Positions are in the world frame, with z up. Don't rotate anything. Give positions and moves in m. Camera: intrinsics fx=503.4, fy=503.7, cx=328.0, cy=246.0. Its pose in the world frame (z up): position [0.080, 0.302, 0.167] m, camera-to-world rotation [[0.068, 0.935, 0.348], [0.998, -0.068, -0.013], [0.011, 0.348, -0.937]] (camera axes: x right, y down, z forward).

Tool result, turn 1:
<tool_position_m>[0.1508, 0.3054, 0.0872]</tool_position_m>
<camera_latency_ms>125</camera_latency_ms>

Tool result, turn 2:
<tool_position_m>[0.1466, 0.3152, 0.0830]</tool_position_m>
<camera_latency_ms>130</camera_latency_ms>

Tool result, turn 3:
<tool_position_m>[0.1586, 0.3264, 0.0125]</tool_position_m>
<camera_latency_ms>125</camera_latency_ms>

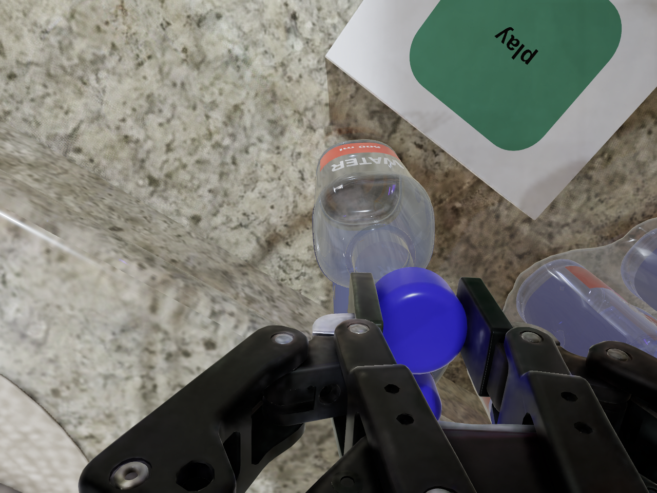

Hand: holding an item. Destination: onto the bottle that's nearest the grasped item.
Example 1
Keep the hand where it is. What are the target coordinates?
[0.1586, 0.3264, 0.0125]
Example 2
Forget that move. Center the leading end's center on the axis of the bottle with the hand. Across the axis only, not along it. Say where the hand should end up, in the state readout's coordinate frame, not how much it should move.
[0.1611, 0.3221, 0.0125]
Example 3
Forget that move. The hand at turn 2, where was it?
[0.1466, 0.3152, 0.0830]
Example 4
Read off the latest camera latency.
125 ms
